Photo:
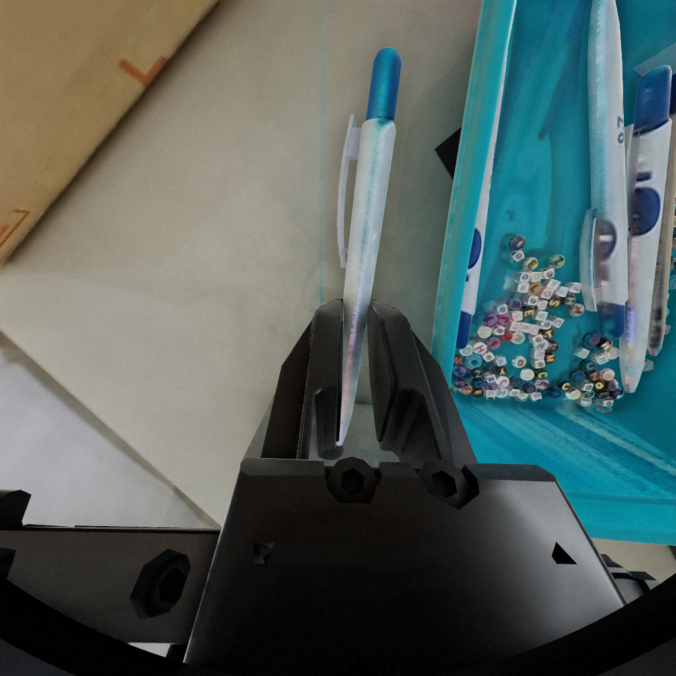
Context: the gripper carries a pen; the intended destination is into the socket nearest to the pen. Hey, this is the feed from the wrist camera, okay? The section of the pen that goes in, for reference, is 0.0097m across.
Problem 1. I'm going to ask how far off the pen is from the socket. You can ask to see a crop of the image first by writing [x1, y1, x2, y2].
[260, 390, 370, 500]
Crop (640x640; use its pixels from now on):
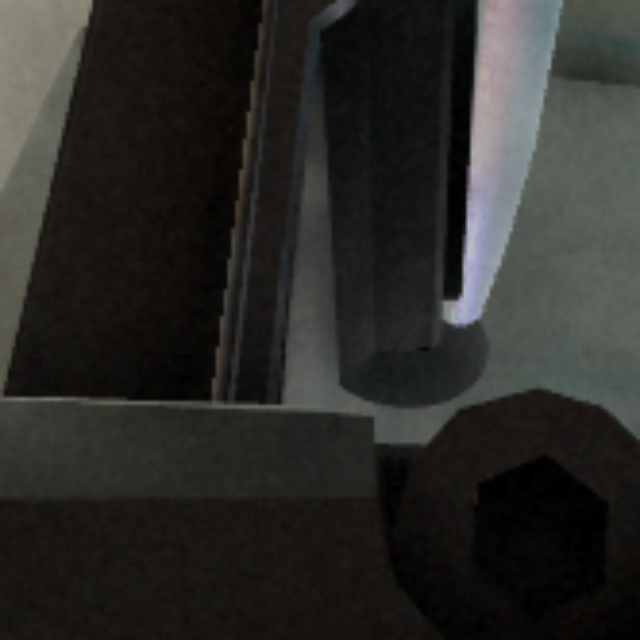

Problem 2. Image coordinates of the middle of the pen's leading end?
[457, 314]

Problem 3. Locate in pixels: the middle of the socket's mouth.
[400, 340]

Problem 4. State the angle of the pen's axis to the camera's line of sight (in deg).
51

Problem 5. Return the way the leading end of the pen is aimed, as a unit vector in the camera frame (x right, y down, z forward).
[-0.10, 0.95, 0.30]

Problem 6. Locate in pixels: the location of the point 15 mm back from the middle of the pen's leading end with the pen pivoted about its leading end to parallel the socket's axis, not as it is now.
[480, 154]

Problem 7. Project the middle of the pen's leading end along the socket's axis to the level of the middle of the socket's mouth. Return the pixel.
[447, 381]

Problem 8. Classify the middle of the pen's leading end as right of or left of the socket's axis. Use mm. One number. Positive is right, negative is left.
4.3

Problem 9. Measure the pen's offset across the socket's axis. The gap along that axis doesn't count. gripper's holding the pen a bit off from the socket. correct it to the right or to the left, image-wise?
to the left

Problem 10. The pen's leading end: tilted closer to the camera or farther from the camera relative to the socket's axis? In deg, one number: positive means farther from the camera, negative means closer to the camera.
0

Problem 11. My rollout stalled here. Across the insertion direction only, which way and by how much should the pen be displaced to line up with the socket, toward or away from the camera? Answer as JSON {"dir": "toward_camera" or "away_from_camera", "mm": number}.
{"dir": "away_from_camera", "mm": 3.9}

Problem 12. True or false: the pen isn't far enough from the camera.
True

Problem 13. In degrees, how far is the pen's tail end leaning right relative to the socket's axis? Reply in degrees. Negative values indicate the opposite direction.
-1

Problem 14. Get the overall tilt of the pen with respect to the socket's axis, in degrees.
1
